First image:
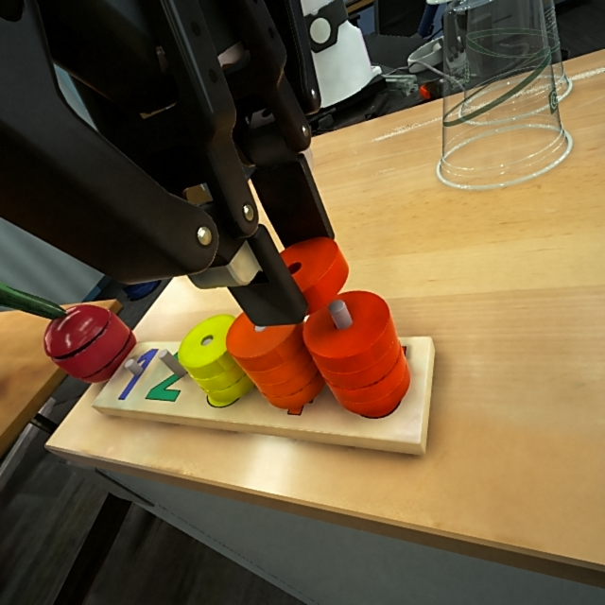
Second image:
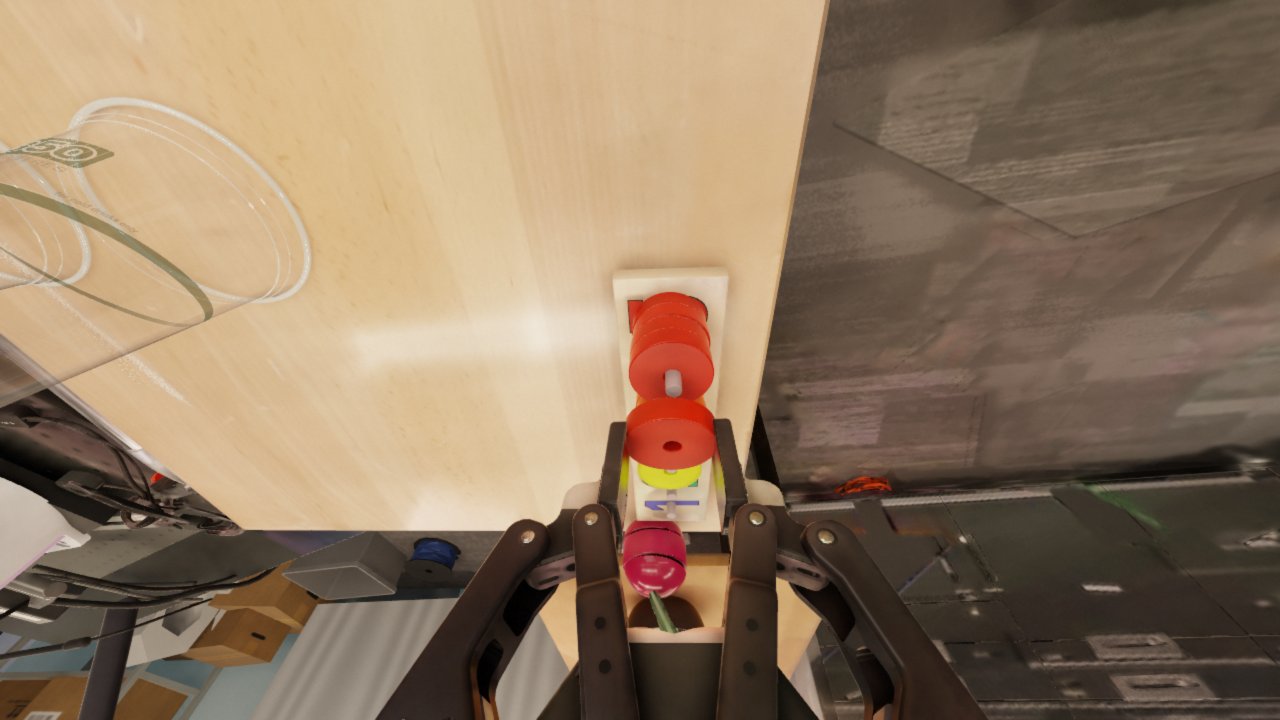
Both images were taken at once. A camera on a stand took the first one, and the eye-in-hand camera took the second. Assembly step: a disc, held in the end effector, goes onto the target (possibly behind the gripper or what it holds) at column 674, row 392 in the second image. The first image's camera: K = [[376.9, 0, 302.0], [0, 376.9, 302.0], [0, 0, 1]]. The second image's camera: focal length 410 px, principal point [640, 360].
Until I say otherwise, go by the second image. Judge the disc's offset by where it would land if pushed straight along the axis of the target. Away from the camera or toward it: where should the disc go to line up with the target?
Toward it

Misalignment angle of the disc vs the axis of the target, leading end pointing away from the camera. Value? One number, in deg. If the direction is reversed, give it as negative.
-7

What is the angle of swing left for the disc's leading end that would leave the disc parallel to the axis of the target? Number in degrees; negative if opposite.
1
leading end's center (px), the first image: [306, 287]
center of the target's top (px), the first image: [335, 305]
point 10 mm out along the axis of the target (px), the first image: [327, 286]
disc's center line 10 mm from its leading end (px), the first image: [293, 267]
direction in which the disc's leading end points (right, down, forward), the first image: [0.48, 0.70, 0.53]
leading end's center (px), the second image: [670, 425]
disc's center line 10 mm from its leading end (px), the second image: [670, 446]
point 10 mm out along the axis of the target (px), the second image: [674, 409]
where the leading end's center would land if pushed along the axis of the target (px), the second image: [669, 409]
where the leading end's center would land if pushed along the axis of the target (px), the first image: [314, 303]

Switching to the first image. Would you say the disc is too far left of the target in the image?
Yes

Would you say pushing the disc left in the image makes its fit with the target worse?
Yes

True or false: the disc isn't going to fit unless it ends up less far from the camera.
True
